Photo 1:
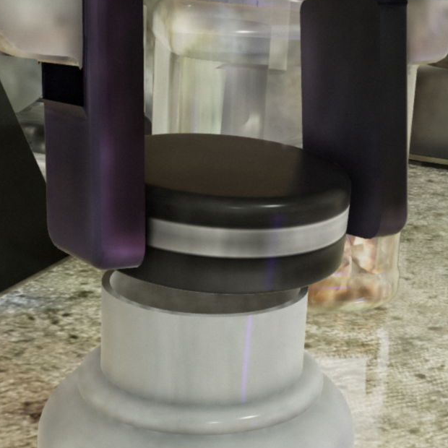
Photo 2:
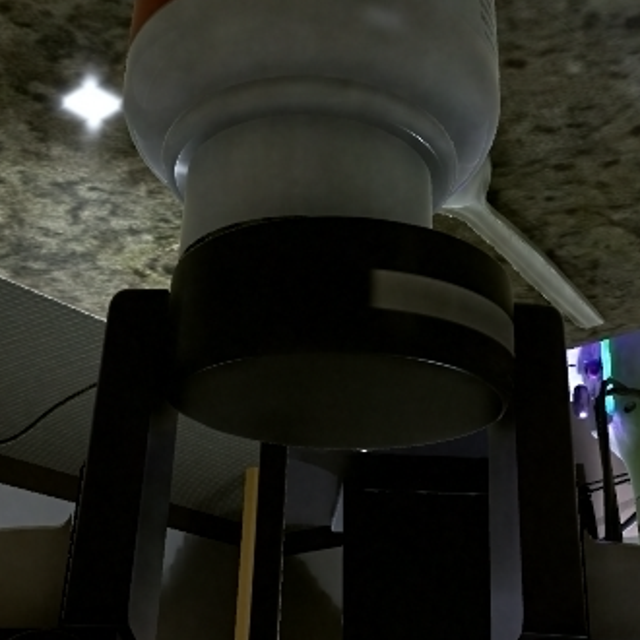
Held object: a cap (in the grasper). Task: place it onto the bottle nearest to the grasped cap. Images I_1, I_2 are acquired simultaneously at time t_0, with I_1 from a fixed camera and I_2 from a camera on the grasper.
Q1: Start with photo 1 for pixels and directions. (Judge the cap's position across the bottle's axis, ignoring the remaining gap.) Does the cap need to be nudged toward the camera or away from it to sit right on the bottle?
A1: Toward it

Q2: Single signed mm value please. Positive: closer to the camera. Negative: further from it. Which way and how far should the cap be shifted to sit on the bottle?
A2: 6.2

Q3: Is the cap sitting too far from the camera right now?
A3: Yes

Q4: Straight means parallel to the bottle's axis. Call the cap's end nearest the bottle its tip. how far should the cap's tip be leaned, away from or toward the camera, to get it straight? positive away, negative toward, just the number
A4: -3°

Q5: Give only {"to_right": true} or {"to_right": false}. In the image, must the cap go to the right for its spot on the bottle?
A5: {"to_right": false}
